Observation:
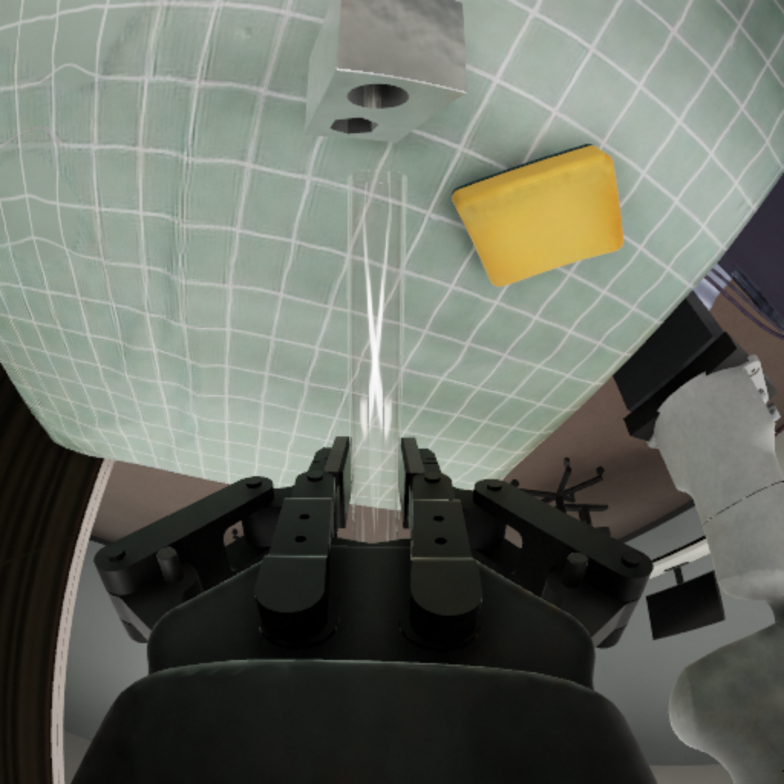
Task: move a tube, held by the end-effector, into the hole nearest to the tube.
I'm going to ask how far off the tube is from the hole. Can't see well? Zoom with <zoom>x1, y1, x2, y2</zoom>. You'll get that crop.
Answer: <zoom>170, 0, 570, 400</zoom>
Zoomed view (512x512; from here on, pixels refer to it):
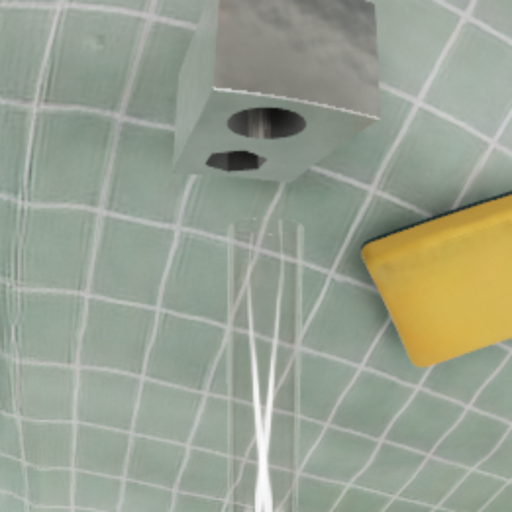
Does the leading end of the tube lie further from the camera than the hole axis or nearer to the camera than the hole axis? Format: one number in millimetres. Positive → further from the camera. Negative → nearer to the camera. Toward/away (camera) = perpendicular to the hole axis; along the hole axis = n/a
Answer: +6.1
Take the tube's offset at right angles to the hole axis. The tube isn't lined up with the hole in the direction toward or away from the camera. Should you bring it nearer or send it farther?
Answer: Nearer
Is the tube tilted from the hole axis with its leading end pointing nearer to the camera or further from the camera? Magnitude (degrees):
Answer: 1° nearer
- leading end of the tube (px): (265, 225)
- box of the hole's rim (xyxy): [226, 107, 306, 138]
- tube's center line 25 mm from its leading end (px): (264, 315)
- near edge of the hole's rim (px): (266, 107)
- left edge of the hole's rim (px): (226, 124)
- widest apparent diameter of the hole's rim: 80 px
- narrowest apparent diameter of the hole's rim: 31 px
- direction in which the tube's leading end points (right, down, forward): [0.02, -0.94, -0.33]
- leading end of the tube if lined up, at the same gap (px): (264, 220)
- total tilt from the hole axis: 1°
